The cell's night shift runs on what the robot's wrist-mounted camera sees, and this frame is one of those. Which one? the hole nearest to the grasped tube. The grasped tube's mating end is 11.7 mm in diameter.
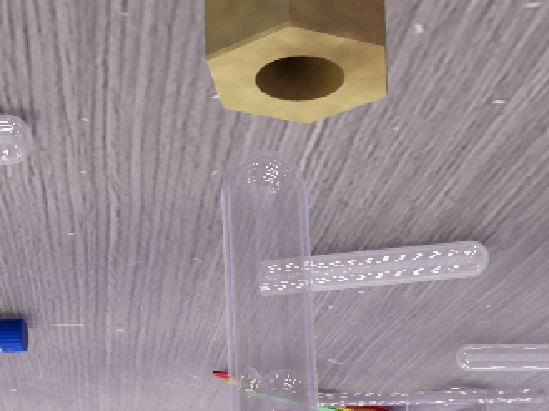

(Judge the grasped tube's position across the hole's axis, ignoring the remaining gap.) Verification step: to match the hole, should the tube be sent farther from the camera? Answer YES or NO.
YES

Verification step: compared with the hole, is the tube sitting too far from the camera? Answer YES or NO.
NO

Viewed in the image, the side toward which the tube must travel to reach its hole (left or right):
Right

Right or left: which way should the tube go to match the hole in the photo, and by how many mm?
Right, 5 mm
